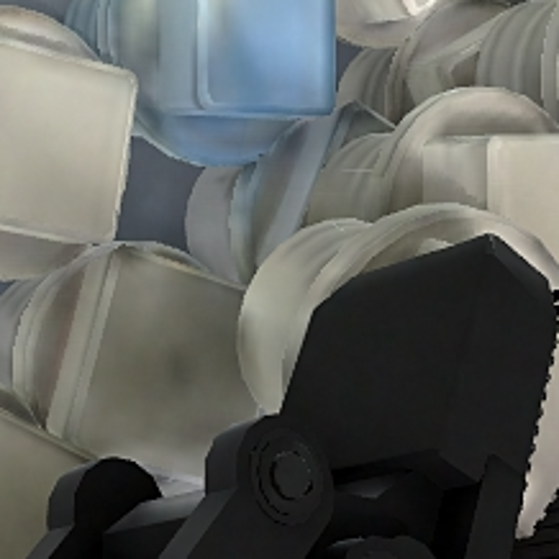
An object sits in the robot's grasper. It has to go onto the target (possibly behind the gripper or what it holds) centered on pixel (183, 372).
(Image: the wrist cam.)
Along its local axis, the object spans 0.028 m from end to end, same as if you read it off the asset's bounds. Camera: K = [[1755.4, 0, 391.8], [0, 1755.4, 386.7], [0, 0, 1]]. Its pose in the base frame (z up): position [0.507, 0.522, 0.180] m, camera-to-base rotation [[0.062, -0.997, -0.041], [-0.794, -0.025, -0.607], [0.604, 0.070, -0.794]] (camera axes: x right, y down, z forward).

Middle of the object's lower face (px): (329, 324)
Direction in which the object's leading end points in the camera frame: [-0.53, -0.25, 0.81]
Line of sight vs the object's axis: 33 deg
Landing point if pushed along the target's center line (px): (201, 315)
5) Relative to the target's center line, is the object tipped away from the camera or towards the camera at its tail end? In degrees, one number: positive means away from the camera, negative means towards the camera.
-3
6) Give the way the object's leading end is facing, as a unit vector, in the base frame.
[0.18, -0.06, -0.98]
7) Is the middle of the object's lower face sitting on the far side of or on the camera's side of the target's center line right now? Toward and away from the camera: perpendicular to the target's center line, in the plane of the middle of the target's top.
Far side
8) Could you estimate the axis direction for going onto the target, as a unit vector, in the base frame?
[0.00, 0.00, -1.00]
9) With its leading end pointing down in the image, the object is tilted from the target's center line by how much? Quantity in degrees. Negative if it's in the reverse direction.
-11
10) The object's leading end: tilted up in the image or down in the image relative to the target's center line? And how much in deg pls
11 deg up
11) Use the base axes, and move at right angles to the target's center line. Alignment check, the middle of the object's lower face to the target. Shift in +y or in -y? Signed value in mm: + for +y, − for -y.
1.7
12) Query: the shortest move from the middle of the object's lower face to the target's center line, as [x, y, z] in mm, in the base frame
[-5.7, 1.7, 0.0]
